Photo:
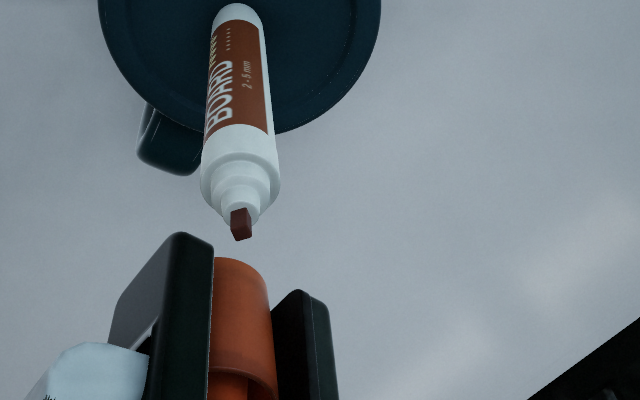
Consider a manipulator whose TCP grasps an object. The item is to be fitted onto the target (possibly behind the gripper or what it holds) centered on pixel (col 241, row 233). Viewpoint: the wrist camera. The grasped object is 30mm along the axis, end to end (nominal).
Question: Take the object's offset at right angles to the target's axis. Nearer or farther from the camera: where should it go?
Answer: nearer

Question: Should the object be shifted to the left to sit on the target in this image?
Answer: No
